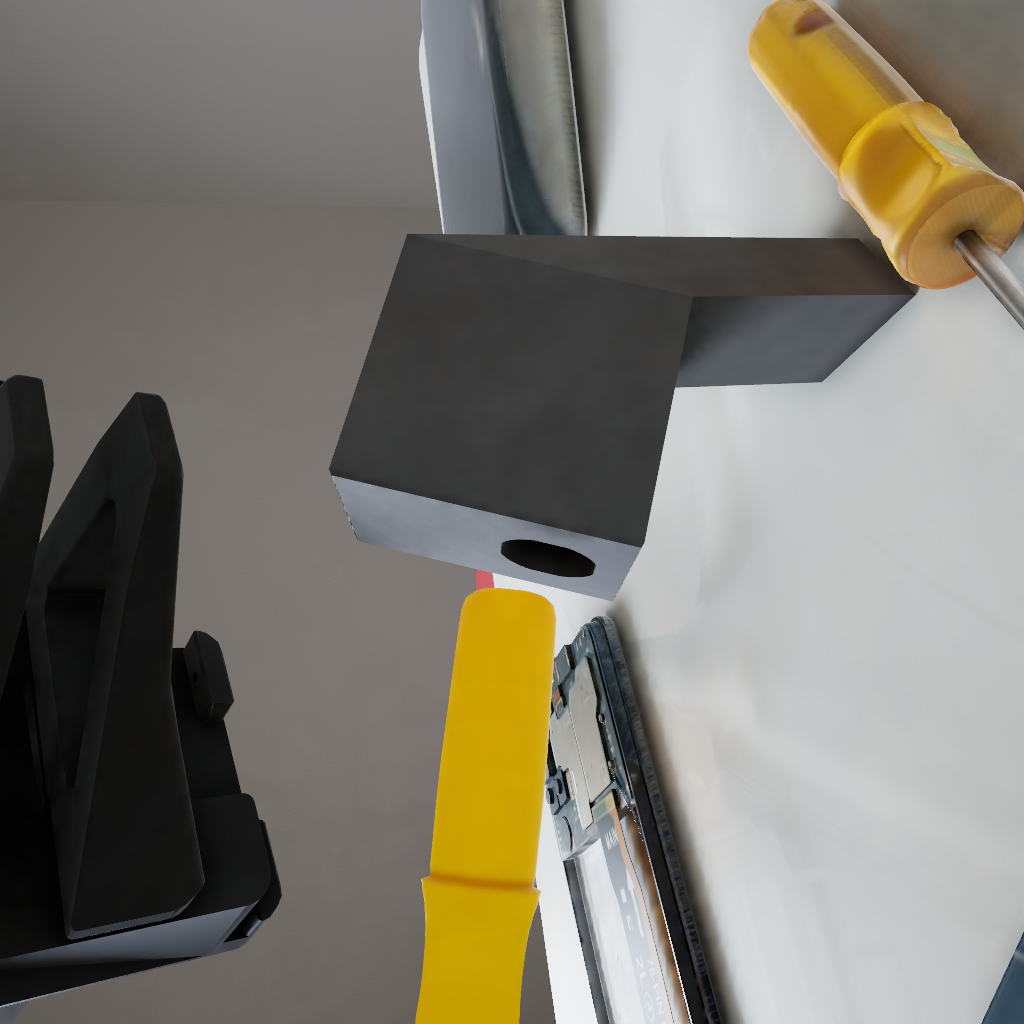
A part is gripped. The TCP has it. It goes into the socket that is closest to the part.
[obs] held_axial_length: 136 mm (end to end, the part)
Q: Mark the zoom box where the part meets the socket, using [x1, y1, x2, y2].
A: [160, 260, 740, 840]
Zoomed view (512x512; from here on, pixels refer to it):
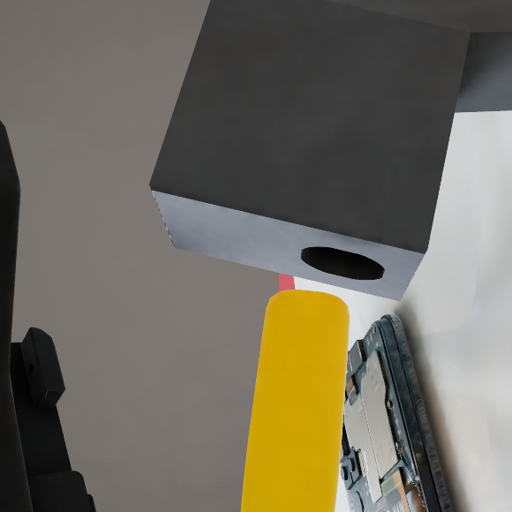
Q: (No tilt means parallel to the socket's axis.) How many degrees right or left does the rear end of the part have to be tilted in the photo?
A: 8° left.
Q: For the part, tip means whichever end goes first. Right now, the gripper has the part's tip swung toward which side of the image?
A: Left
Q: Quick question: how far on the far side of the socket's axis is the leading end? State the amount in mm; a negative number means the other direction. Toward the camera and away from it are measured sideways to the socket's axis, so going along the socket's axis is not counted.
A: -7.3
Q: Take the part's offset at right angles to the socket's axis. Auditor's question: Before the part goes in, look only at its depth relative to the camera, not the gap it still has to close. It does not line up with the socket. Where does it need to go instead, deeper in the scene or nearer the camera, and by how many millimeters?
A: Deeper in the scene, 7.3 mm
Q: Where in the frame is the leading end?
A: (309, 296)
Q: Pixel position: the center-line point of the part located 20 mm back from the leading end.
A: (293, 455)
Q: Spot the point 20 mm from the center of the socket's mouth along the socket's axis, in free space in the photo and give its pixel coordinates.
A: (309, 403)
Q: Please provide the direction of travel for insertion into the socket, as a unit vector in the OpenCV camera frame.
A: [0.23, -0.91, 0.34]
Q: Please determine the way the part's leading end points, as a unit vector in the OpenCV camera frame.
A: [0.10, -0.94, 0.32]
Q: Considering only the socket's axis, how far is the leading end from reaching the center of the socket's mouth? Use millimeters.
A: 7.6 mm
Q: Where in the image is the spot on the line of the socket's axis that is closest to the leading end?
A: (330, 315)
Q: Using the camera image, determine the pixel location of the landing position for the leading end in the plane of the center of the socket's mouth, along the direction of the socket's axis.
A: (322, 242)
